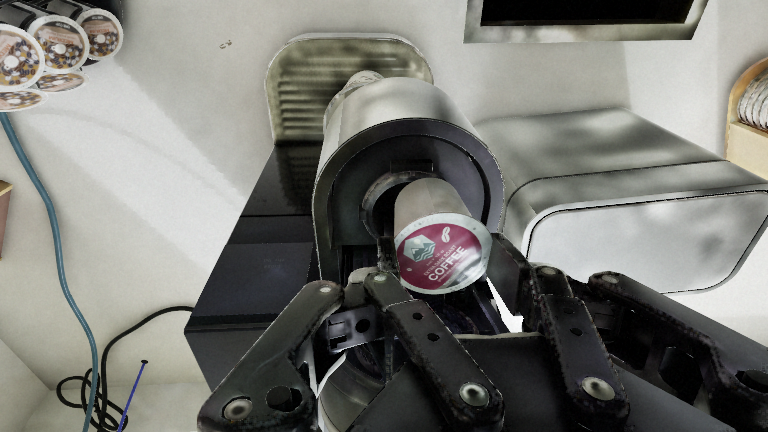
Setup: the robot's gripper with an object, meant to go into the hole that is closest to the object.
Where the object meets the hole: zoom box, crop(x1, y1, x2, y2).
crop(340, 90, 550, 300)
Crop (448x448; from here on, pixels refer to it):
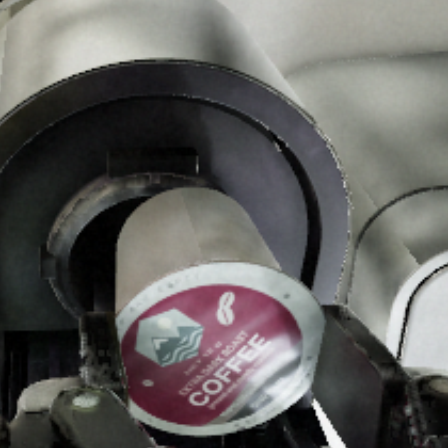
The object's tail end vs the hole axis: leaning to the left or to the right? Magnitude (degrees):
left, 1 degree
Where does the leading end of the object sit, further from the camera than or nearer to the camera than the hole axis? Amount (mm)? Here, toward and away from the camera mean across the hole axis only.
nearer, 9 mm
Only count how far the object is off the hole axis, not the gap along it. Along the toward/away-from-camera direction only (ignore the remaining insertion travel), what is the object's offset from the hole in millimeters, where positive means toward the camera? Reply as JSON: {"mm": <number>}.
{"mm": 9}
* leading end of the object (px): (185, 247)
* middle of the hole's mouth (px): (149, 267)
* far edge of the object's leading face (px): (197, 300)
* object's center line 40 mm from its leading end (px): (211, 342)
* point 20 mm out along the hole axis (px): (158, 310)
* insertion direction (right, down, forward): [-0.06, -0.56, 0.83]
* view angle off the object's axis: 34 degrees
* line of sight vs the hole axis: 35 degrees
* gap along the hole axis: 7 mm
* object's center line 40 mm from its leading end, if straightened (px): (213, 342)
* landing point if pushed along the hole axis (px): (181, 233)
